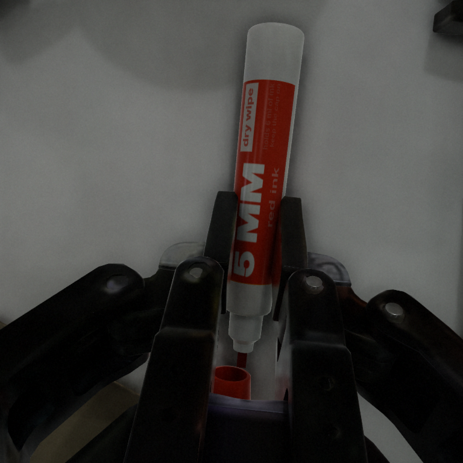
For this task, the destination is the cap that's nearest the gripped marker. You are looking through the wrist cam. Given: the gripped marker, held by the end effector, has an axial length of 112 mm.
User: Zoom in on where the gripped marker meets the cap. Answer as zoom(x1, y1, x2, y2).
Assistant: zoom(170, 300, 300, 430)
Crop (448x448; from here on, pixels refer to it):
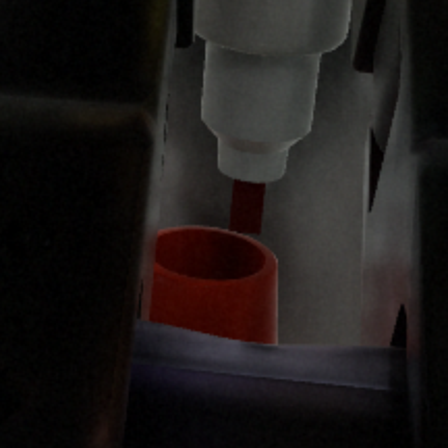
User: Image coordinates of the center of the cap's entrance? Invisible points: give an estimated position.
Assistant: [206, 254]
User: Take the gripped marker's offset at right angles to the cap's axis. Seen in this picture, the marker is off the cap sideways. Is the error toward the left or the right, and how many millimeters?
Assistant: Toward the right, 3.6 mm
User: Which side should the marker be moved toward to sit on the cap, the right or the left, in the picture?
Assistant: left
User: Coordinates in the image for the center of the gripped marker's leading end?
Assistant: [244, 226]
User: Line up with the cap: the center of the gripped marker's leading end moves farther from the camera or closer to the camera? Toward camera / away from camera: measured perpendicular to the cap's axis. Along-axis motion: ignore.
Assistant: Farther
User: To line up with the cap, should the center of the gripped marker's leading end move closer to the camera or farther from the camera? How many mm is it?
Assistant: 1.8 mm farther
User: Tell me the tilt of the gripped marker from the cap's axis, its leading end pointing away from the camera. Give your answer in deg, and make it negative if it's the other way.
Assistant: +2
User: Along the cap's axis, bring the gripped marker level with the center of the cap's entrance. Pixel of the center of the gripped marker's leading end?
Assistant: [240, 265]
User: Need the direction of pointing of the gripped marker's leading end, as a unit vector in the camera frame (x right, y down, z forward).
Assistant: [-0.10, 0.99, 0.11]
